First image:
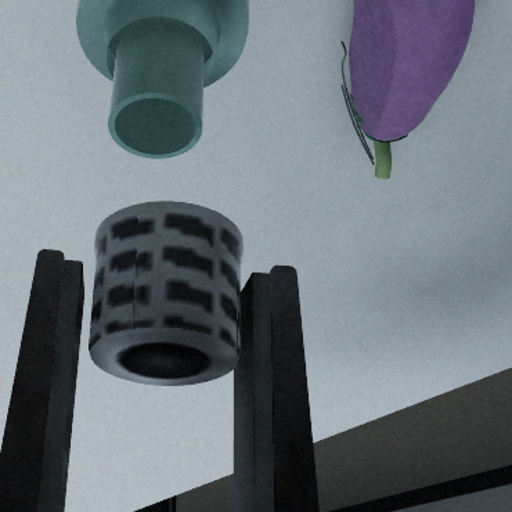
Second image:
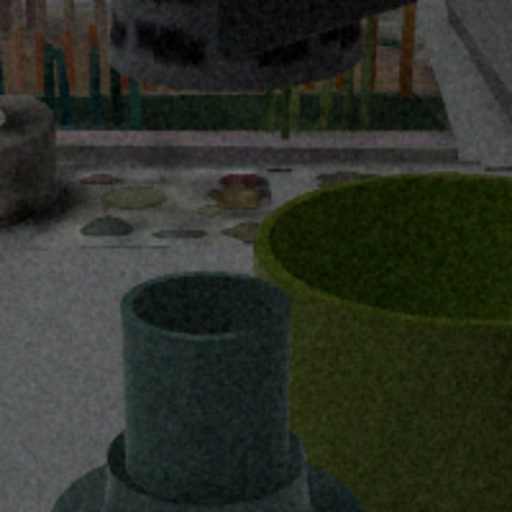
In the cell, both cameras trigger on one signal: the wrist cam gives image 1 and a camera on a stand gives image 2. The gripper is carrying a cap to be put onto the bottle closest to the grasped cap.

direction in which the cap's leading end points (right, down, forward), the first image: [0.05, -0.85, 0.52]
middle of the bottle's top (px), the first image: (155, 127)
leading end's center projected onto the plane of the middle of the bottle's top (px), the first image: (174, 122)
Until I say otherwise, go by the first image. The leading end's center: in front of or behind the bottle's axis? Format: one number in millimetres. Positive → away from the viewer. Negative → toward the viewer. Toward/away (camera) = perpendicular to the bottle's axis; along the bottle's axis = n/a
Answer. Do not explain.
-1.8
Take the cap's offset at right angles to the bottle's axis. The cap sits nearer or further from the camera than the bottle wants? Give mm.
Nearer, 1.8 mm.
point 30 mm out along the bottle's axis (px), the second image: (203, 51)
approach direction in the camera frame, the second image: [0.03, 0.89, 0.45]
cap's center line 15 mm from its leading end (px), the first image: (165, 317)
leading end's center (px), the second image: (235, 53)
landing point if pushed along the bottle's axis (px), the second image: (234, 313)
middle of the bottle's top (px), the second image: (205, 303)
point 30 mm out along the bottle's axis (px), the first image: (147, 246)
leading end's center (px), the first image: (168, 244)
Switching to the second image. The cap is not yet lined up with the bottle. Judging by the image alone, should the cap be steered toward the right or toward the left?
Toward the left
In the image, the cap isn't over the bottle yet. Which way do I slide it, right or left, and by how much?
Left, 3.4 mm
